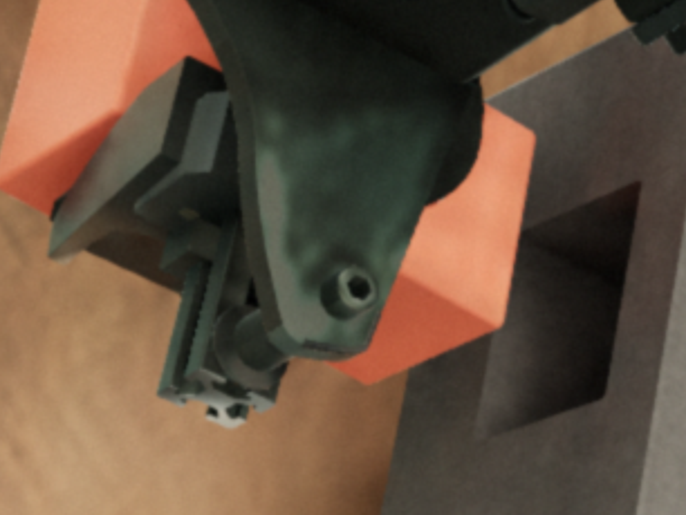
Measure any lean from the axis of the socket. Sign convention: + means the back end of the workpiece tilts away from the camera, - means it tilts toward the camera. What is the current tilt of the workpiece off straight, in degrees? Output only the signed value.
-2

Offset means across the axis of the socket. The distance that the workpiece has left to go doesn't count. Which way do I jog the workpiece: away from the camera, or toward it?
toward

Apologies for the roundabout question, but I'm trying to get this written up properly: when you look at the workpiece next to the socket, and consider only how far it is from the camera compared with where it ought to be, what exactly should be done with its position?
Move it closer to the camera

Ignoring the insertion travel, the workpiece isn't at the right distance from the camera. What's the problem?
It's too far from the camera.

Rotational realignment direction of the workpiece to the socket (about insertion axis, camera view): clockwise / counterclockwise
clockwise

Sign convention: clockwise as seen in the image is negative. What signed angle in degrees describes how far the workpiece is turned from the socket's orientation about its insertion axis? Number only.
6

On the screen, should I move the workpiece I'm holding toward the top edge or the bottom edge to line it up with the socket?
bottom

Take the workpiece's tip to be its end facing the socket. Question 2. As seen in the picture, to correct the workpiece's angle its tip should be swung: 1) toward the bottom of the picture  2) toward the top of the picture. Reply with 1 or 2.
2
